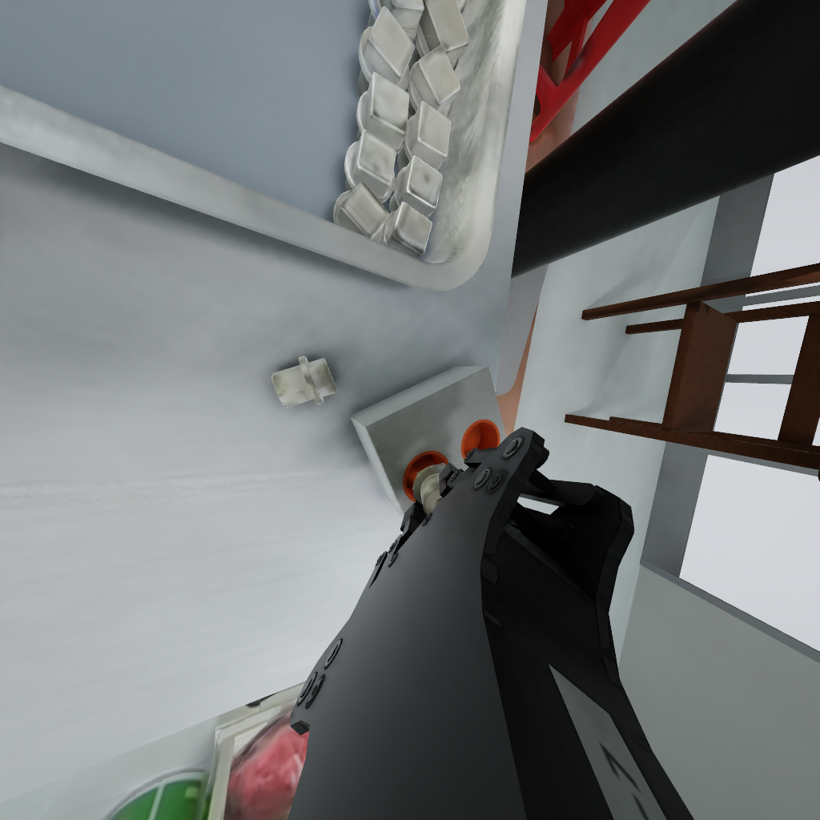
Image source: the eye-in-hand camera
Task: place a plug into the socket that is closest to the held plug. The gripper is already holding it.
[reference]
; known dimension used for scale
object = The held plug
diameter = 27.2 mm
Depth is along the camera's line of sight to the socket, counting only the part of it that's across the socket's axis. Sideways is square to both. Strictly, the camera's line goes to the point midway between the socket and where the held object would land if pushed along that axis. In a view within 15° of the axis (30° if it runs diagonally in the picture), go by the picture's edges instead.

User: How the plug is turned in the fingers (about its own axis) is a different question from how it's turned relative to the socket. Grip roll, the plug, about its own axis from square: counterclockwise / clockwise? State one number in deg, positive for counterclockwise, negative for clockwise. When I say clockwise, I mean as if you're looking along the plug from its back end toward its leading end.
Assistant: -30
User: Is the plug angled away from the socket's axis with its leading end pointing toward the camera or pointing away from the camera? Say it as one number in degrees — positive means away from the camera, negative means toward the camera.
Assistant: 17
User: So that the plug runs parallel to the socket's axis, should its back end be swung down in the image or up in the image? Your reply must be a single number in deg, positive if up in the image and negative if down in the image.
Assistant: 15
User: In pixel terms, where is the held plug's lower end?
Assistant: [435, 479]
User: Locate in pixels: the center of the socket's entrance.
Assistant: [427, 477]
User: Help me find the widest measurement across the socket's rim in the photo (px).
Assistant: 49
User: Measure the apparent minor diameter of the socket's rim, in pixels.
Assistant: 39
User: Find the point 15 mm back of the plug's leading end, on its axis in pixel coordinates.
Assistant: [439, 492]
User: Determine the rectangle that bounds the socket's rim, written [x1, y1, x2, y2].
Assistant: [405, 453, 448, 500]
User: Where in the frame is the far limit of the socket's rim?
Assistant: [442, 488]
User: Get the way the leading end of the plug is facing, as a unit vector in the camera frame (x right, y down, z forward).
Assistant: [-0.05, -0.16, 0.99]
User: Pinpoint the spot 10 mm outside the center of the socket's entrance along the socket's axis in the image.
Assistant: [436, 483]
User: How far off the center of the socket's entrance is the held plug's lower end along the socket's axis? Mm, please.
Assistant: 6.0 mm
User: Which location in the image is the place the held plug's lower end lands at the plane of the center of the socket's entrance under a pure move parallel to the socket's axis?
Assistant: [429, 476]
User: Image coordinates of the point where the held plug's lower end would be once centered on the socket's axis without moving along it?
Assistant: [432, 481]
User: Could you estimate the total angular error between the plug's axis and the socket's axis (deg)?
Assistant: 23
